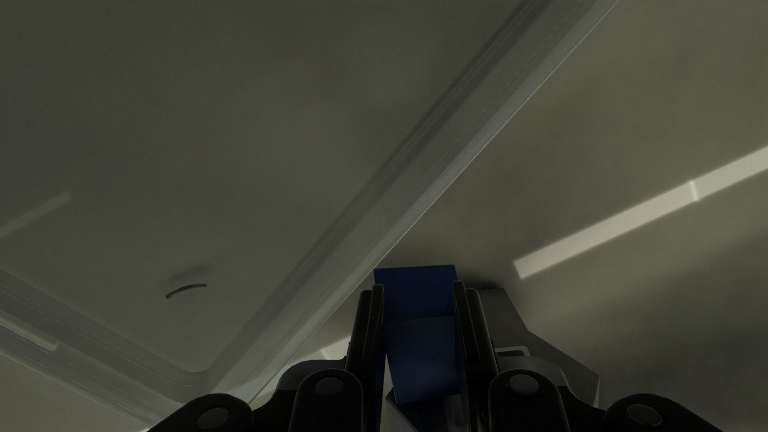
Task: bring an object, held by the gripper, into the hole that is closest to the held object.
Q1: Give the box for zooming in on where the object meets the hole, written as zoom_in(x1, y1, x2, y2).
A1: zoom_in(260, 112, 580, 432)
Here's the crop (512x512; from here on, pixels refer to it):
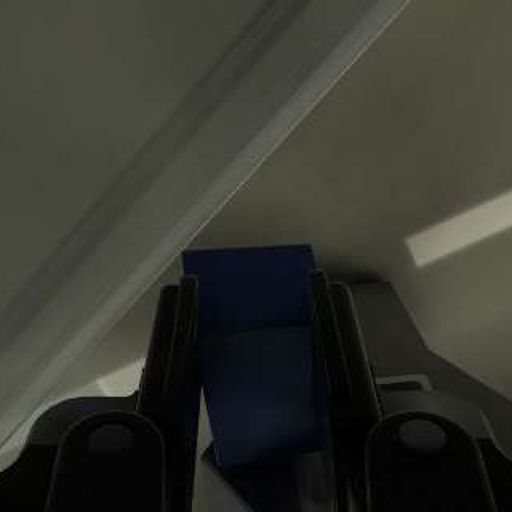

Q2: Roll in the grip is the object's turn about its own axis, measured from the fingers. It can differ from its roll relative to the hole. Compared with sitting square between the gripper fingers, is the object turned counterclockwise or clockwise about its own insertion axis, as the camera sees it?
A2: Counterclockwise

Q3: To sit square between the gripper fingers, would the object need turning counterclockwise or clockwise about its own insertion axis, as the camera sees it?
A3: Clockwise

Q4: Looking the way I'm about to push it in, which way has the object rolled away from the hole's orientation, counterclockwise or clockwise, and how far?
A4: Counterclockwise, 4.8°.

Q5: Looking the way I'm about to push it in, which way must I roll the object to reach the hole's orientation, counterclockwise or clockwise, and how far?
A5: Clockwise, 4.8°.

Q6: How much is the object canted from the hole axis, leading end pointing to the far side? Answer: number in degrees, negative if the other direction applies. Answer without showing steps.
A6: -0.3

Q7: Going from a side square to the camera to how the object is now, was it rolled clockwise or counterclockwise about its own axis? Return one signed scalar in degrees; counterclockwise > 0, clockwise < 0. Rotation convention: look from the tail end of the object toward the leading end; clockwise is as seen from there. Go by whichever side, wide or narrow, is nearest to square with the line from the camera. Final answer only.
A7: 6.3

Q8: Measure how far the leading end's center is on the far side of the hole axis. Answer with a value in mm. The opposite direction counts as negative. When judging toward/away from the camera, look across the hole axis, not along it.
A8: 3.8

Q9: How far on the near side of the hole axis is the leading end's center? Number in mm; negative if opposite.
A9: -3.8

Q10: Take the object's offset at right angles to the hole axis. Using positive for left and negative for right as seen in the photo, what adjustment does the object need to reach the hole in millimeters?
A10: -18.2 mm

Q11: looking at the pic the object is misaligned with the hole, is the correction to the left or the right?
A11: to the right

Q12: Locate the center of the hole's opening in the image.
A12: (370, 437)

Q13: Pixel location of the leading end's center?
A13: (265, 415)

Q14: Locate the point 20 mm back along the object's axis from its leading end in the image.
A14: (257, 323)

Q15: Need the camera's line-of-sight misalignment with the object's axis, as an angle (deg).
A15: 49.5

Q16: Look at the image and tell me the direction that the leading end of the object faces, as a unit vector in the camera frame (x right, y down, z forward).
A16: [0.10, 0.92, 0.38]

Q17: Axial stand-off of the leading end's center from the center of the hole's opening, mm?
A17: 2.5 mm

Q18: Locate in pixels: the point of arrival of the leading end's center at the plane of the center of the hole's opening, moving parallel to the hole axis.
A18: (266, 426)

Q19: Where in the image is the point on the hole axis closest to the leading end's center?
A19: (369, 426)
